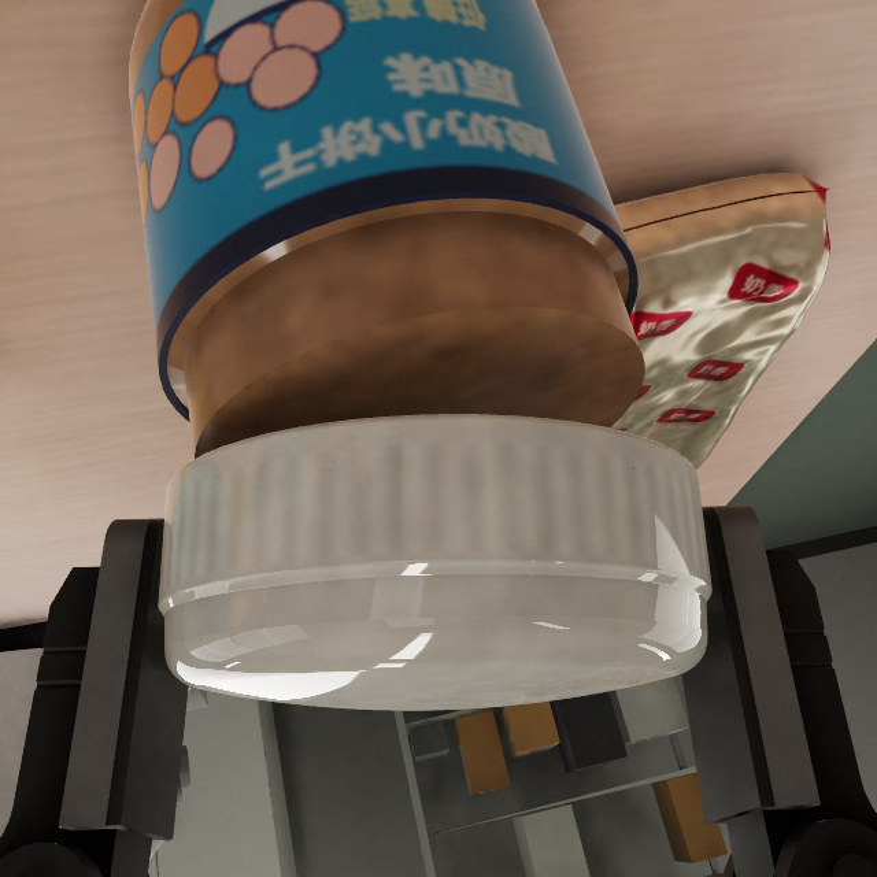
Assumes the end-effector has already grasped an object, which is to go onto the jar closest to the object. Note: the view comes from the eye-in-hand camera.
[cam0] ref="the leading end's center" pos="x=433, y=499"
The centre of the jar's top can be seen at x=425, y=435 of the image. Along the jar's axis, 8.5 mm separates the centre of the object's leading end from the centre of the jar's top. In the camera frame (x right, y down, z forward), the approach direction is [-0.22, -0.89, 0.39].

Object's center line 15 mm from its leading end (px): x=436, y=610
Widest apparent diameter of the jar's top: 461 px
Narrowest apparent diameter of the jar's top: 190 px
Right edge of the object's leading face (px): x=691, y=489
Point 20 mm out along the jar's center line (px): x=458, y=573
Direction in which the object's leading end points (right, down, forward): [-0.03, -0.95, 0.31]
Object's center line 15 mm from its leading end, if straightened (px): x=458, y=605
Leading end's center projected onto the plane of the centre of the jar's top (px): x=420, y=444

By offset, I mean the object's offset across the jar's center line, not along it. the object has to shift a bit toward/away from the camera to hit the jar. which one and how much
toward, 2.7 mm

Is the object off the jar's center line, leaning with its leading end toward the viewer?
Yes

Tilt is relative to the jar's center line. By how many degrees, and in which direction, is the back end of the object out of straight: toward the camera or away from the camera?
5°, away from the camera

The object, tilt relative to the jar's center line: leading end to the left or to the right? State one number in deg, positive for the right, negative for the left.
12

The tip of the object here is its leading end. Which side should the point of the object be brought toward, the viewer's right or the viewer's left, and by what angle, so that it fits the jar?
The viewer's left, 12°

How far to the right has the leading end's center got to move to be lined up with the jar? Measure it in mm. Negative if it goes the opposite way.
1.0

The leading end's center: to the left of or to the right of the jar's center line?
Left
